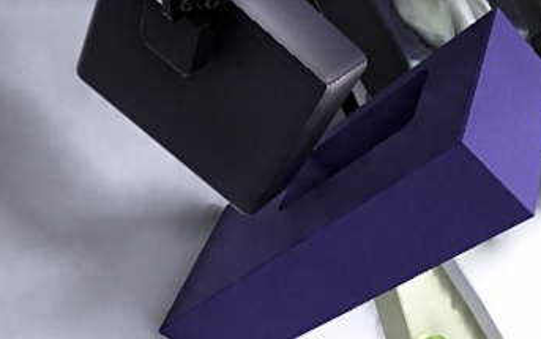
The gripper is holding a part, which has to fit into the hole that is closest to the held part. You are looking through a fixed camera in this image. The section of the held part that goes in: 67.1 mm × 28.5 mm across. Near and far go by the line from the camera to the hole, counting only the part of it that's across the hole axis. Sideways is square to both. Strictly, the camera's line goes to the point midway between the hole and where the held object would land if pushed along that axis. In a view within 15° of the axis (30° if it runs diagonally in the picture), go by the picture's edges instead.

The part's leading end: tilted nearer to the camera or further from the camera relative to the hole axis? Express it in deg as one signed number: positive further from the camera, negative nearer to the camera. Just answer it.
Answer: -23.0
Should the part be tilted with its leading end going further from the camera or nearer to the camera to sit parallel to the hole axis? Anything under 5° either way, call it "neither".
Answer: Further
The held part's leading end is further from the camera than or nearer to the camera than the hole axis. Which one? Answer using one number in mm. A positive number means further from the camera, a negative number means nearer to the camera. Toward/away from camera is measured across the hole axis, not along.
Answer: -13.0
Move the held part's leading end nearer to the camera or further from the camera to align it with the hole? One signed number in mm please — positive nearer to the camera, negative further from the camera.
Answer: -13.0
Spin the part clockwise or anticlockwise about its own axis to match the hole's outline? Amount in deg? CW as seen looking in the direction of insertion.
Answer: Clockwise, 1.1°
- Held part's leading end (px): [309, 144]
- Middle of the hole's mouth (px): [350, 142]
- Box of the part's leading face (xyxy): [250, 60, 373, 220]
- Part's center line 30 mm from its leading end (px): [235, 80]
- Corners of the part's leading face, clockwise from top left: [332, 89], [373, 60], [290, 186], [250, 220]
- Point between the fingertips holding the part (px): [210, 45]
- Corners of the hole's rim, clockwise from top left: [302, 157], [431, 63], [411, 122], [275, 215]
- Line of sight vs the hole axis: 74.3°
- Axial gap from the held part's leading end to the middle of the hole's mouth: 13.5 mm
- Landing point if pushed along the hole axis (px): [339, 171]
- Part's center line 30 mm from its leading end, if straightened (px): [233, 78]
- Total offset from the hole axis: 16.4 mm
